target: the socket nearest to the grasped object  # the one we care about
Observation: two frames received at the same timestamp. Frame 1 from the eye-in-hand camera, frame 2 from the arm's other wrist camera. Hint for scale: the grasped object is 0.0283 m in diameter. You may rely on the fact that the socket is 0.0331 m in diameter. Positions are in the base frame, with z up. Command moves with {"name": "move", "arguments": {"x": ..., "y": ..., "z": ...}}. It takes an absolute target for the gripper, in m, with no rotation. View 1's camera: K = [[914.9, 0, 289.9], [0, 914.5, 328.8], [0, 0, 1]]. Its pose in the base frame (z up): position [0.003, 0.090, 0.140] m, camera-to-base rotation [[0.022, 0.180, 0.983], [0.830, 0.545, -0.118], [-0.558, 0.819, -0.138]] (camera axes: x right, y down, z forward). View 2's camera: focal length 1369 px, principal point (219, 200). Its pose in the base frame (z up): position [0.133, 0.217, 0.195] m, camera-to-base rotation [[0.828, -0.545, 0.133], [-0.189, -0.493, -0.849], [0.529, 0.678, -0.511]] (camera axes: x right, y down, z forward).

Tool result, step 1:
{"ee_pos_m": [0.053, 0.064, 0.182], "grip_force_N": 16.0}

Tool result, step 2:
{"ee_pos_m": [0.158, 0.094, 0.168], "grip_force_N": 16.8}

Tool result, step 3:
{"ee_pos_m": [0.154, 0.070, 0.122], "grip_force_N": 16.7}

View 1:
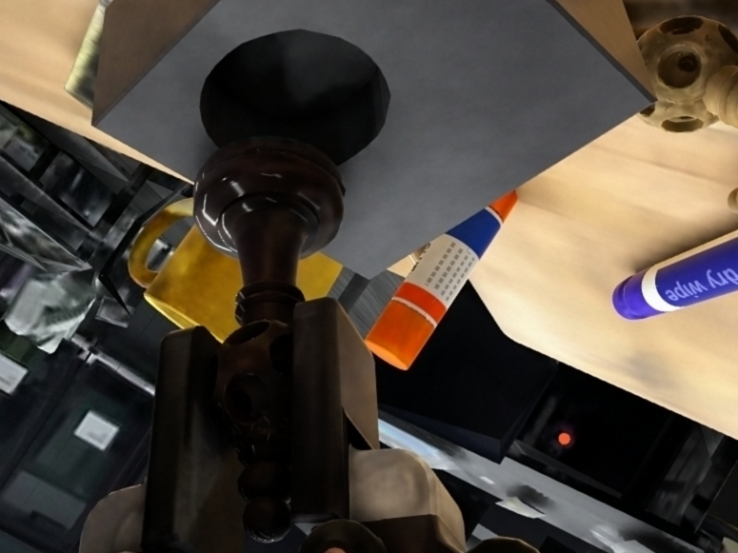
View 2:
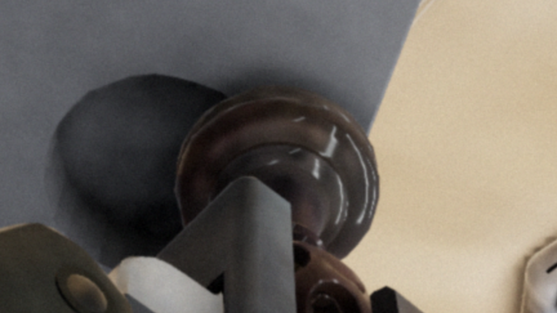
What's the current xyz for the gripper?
[0.154, 0.070, 0.122]
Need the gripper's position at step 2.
[0.158, 0.094, 0.168]
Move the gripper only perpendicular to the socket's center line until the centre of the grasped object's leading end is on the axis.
{"name": "move", "arguments": {"x": 0.139, "y": 0.071, "z": 0.114}}
